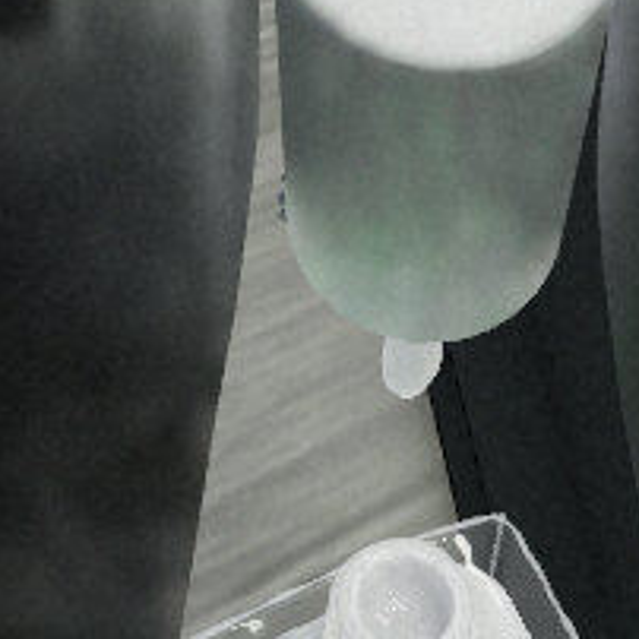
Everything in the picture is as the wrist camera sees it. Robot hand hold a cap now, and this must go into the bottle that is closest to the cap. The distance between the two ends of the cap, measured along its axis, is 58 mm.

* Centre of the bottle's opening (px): (405, 600)
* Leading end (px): (410, 382)
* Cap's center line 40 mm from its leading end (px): (433, 98)
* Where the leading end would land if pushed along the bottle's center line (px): (386, 574)
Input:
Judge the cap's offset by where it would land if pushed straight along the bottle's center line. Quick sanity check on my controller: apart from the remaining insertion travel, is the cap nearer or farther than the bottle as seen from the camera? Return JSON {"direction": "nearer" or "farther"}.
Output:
{"direction": "farther"}
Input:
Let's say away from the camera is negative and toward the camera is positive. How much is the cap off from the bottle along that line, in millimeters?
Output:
-1.7 mm
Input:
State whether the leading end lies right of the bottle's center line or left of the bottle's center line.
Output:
Left
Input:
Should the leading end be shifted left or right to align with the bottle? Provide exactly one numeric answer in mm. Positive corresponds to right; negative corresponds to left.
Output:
+1.7
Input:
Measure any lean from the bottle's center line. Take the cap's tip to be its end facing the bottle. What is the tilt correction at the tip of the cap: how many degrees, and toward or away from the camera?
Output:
14° toward the camera
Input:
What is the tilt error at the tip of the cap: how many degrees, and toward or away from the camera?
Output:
14° away from the camera
